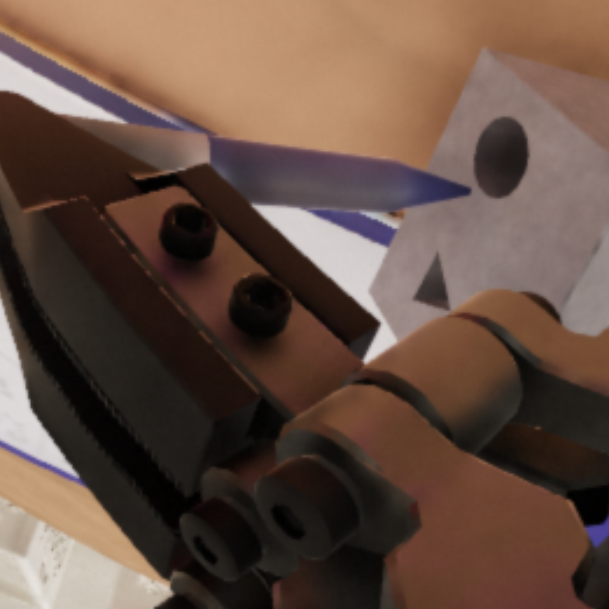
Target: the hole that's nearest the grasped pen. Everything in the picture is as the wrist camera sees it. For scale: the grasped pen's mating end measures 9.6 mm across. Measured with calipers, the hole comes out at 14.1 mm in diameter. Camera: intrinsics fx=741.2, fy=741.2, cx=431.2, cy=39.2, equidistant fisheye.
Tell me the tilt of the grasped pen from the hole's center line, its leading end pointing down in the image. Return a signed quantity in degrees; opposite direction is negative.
-2.9
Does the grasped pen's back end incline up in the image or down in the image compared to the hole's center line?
down
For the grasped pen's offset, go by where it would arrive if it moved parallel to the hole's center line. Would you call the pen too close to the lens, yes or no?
No
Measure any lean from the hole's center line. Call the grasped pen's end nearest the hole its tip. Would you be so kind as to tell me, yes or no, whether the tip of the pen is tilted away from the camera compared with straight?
No
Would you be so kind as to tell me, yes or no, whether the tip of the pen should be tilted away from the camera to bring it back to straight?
Yes
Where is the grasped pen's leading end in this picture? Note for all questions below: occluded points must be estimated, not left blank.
(468, 191)
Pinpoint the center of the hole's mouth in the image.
(500, 157)
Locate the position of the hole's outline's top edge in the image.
(506, 116)
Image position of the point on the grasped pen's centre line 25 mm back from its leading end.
(338, 181)
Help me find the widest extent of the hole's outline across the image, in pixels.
82
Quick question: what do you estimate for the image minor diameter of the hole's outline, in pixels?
53
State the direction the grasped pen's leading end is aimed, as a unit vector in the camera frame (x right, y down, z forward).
[0.86, 0.16, 0.49]
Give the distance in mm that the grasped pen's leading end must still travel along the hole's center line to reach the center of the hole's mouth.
1.1 mm
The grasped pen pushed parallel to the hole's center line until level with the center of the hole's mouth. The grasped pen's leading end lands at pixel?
(473, 191)
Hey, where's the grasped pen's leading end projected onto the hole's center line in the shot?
(495, 156)
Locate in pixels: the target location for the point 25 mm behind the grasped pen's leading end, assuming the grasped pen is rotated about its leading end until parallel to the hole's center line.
(345, 174)
